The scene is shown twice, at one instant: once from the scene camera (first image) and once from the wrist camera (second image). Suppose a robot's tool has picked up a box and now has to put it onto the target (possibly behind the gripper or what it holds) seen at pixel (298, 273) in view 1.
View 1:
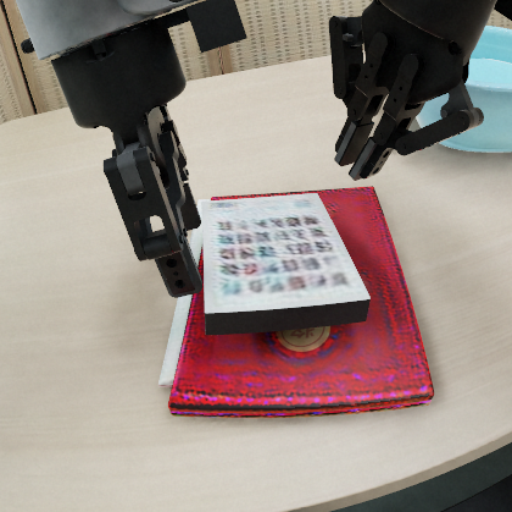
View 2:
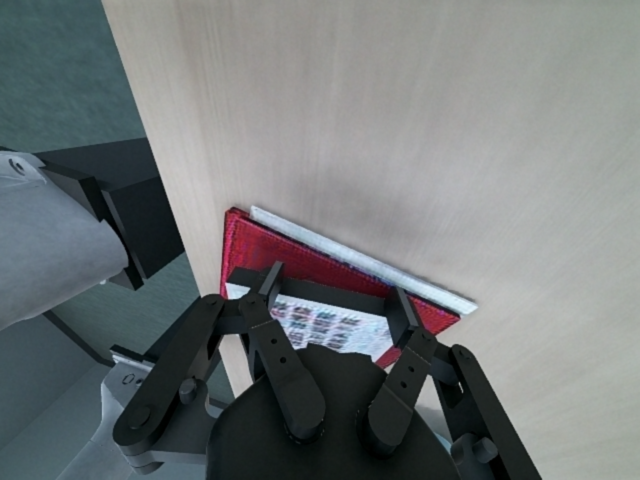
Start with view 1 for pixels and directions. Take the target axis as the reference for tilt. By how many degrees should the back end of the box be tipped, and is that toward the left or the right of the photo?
4°, toward the left.

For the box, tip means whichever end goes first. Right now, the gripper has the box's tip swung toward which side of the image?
Left

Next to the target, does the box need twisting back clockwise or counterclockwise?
clockwise

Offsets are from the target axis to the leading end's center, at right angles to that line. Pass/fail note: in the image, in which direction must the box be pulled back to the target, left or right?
Right

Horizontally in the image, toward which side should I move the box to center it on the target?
The right.

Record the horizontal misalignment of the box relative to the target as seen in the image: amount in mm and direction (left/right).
18.1 mm left

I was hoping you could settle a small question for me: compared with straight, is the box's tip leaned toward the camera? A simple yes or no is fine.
Yes

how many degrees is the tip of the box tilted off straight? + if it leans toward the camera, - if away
+9°
